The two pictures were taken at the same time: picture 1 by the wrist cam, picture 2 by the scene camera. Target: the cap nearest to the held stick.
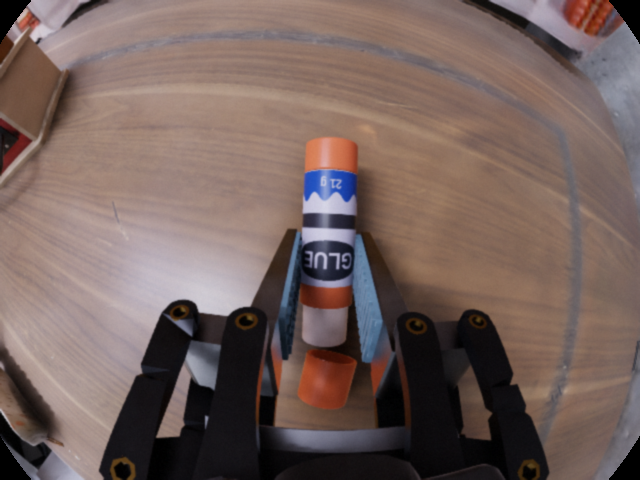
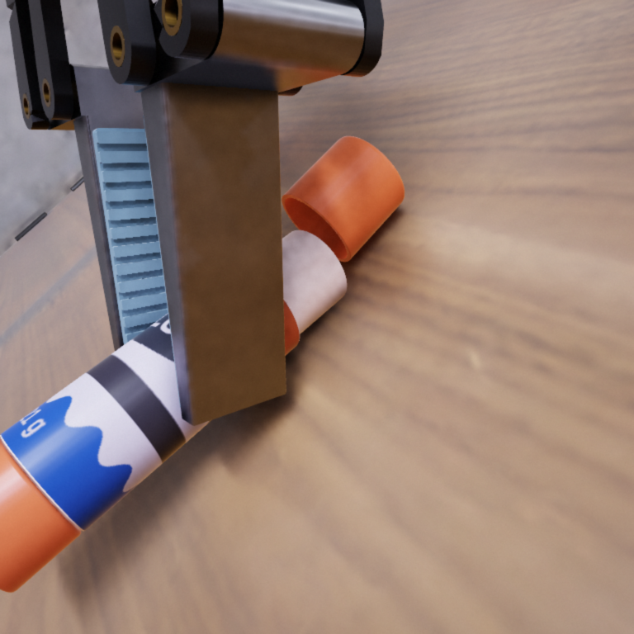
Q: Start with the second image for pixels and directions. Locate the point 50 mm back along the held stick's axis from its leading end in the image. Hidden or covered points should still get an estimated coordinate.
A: (171, 381)
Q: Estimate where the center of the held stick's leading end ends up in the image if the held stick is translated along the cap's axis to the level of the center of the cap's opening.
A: (335, 244)
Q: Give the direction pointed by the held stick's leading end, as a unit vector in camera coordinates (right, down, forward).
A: [0.67, -0.58, 0.45]
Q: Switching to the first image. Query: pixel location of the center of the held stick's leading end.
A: (324, 337)
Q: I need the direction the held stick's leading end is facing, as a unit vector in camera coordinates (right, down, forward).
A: [-0.04, 1.00, 0.05]
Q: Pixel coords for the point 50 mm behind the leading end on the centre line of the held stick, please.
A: (328, 242)
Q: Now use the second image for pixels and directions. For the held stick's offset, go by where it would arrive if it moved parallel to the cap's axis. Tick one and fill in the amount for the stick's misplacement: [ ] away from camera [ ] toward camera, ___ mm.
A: Toward camera, 2.7 mm
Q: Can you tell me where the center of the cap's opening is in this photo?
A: (315, 229)
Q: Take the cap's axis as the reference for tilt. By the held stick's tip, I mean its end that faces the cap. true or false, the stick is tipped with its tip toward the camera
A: false
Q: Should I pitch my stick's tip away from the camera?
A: No.
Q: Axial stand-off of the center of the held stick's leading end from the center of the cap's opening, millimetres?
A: 8.3 mm
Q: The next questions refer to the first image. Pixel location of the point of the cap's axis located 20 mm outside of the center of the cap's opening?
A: (340, 319)
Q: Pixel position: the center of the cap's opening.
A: (331, 356)
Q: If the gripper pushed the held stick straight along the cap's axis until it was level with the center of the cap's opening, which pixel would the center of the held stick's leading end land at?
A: (320, 352)
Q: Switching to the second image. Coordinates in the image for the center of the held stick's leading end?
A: (315, 265)
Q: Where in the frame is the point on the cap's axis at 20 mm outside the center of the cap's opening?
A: (267, 279)
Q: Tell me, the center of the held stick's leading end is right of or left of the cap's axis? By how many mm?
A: right, 7.0 mm
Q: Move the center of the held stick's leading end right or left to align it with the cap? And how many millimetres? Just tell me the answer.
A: left, 7.0 mm
